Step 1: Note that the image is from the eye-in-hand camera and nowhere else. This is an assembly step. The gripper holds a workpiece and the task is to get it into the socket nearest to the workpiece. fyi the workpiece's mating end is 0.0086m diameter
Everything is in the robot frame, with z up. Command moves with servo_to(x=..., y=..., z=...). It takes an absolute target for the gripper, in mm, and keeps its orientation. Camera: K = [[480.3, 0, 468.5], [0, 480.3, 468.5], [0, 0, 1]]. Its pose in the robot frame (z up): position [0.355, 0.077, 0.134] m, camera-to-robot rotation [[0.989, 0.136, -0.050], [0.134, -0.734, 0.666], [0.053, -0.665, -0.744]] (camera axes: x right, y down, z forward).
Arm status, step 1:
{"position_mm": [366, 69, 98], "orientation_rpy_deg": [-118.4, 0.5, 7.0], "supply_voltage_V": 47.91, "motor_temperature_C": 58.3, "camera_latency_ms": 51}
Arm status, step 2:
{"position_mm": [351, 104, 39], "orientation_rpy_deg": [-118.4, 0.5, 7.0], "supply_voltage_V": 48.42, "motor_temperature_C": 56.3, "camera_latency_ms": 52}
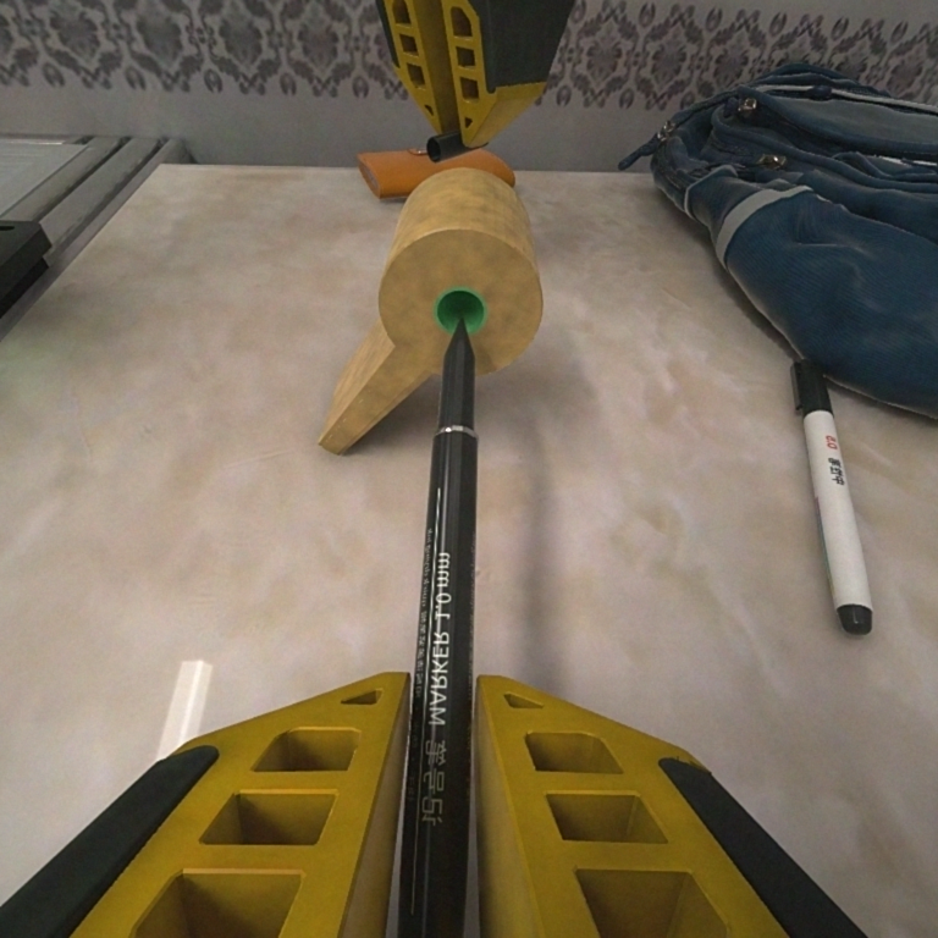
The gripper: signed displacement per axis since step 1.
[-15, 35, -59]
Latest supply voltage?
48.42 V
